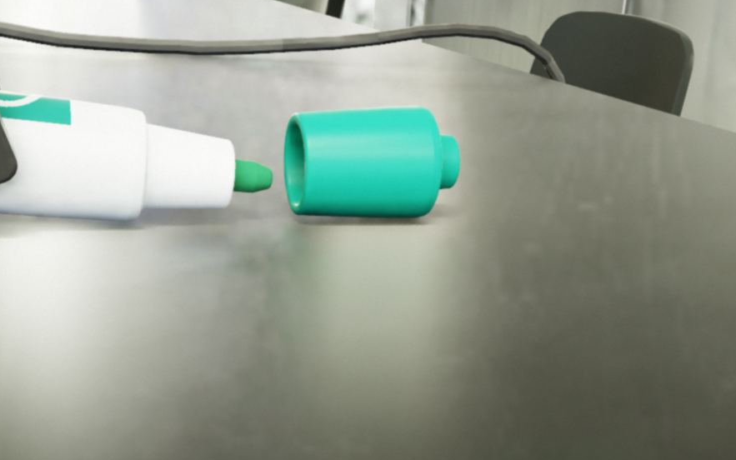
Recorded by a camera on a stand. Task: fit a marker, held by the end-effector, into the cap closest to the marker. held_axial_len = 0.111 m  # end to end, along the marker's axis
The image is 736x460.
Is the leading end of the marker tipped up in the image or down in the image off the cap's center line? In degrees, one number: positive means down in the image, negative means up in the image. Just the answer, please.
4.8
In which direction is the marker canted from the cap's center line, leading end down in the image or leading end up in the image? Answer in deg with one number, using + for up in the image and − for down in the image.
-4.8
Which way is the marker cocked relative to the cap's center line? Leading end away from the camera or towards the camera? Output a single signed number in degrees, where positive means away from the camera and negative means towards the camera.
1.3
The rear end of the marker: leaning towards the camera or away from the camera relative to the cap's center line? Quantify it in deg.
towards, 1.3°
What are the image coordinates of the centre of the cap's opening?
[294, 164]
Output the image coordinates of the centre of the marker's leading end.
[271, 178]
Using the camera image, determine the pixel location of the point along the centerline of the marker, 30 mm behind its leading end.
[76, 160]
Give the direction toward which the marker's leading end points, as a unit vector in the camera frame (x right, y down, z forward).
[0.91, 0.04, 0.41]
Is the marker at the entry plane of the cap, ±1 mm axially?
no
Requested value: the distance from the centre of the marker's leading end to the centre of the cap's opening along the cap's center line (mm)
4.1 mm
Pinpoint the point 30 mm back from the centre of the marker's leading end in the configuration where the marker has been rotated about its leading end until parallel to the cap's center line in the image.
[76, 176]
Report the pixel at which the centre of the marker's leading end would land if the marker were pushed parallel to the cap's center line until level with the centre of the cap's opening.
[295, 178]
